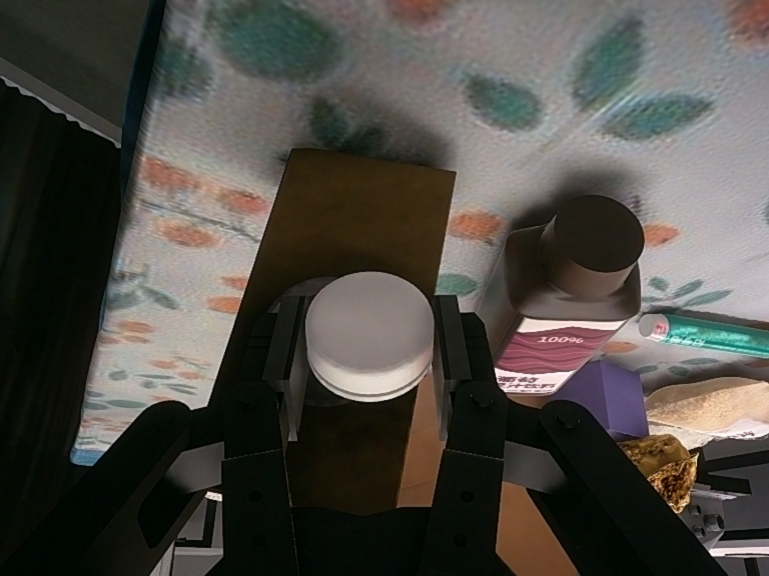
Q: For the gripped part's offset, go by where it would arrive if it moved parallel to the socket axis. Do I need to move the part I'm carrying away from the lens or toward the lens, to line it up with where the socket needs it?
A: I need to move it away from the lens.
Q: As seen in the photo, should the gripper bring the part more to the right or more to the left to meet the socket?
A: It should bring it more to the left.
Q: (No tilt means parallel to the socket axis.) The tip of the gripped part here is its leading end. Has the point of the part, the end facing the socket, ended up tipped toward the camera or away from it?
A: Toward the camera
